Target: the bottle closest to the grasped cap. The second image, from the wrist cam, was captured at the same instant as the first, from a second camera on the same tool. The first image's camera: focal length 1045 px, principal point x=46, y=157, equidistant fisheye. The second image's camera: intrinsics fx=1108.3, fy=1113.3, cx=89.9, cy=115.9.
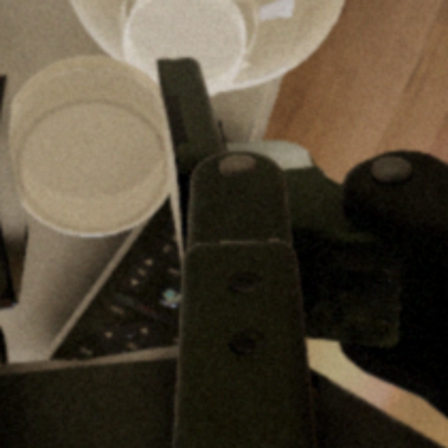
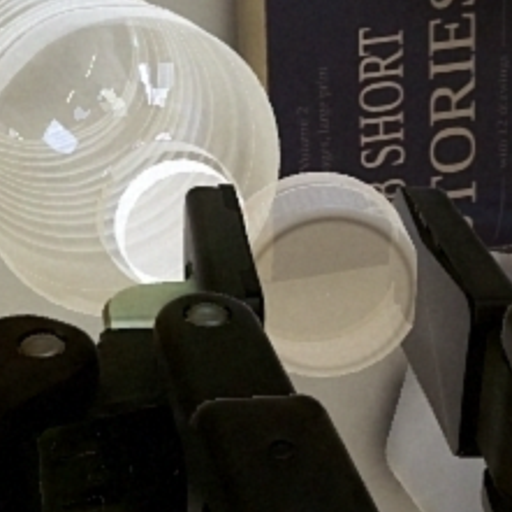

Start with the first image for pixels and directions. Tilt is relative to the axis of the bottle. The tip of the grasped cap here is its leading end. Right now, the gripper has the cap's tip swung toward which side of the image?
Left
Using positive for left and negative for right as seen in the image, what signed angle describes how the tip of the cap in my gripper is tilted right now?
10°
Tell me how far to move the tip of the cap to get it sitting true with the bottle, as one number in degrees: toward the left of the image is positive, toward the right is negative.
-10°
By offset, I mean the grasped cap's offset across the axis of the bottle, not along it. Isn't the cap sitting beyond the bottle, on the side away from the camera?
Yes
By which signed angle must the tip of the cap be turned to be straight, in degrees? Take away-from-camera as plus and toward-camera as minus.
-9°
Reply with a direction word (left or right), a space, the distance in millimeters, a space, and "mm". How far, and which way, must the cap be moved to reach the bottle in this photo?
right 11 mm
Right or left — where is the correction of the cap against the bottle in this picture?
Right
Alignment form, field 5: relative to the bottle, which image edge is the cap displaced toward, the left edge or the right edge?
Left edge
